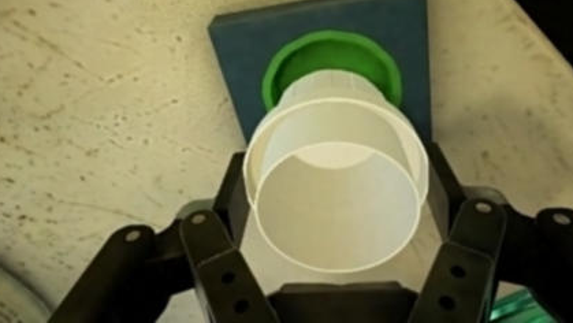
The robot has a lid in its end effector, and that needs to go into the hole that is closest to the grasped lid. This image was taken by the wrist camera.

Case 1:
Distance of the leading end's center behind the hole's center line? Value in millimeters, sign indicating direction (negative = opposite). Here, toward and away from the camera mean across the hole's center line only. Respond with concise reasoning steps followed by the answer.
Leading end at (331, 121), hole at (331, 95)
Gap along the axis ≈ 4.9 mm
Pushed straight in, it lands at (331, 115)
Its miss has a component of 20.6 px away from the viewer
Scale that way ≈ 1.63 px/mm
Offset = 20.6 / 1.63 = 12.6 mm
So: +12.6
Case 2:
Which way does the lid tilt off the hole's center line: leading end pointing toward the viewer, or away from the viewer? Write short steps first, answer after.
Leading end at (331, 121)
50 mm back along its center line: (334, 185)
If it were straight, that would be at (334, 197)
The difference has a component of 11.1 px toward the viewer
At about 1.85 px/mm, that's 11.1 / 1.85 = 6.0 mm
Its back end leans asin(6.0 / 50) = 7° that way, so its leading end points away from the viewer
So: Away
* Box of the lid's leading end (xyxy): [275, 68, 388, 168]
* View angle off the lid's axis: 29°
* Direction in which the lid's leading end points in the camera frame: [0.06, -0.38, 0.92]
